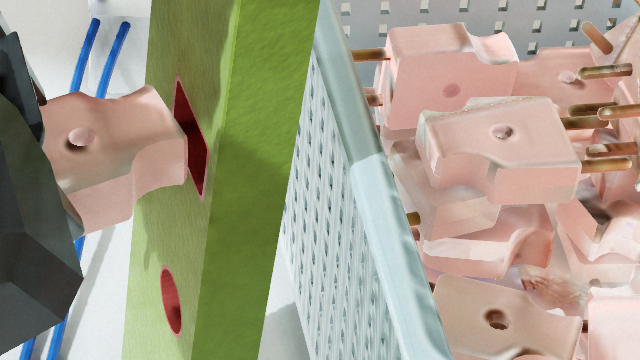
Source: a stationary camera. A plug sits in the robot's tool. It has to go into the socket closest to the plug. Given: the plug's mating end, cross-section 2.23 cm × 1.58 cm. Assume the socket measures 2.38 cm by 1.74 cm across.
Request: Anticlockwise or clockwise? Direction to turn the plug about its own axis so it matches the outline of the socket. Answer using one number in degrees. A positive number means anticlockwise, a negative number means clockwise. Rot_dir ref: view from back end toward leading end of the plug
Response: -6
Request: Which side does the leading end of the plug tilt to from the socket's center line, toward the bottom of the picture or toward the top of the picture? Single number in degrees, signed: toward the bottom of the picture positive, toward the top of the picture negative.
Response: -5
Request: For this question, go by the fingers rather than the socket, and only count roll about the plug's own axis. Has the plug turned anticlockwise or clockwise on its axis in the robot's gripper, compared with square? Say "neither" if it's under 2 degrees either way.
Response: Anticlockwise
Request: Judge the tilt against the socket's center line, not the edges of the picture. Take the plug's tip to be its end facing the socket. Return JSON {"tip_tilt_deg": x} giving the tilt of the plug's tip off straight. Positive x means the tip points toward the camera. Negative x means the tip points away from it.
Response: {"tip_tilt_deg": -5}
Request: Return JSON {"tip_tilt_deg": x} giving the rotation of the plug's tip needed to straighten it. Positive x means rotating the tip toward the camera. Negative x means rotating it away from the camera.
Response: {"tip_tilt_deg": 5}
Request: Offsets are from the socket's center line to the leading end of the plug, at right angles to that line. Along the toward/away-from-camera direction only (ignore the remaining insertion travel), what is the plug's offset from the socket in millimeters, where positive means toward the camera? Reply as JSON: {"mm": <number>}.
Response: {"mm": -2}
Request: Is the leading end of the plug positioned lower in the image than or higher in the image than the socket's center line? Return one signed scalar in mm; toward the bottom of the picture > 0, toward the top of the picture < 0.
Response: -2
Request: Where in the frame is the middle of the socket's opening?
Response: (189, 137)
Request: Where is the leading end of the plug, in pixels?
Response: (171, 132)
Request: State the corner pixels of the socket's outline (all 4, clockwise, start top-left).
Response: (177, 76), (207, 148), (201, 199), (172, 127)
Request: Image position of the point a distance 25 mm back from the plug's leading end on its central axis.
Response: (71, 158)
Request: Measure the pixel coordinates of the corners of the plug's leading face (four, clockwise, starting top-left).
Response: (153, 79), (192, 137), (189, 185), (151, 128)
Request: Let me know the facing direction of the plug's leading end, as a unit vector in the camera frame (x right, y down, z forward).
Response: [0.88, -0.25, 0.39]
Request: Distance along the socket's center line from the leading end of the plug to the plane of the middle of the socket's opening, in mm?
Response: 4 mm
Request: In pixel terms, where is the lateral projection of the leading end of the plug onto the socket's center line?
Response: (174, 140)
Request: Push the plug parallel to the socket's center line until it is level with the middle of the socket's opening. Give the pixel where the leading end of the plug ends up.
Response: (186, 129)
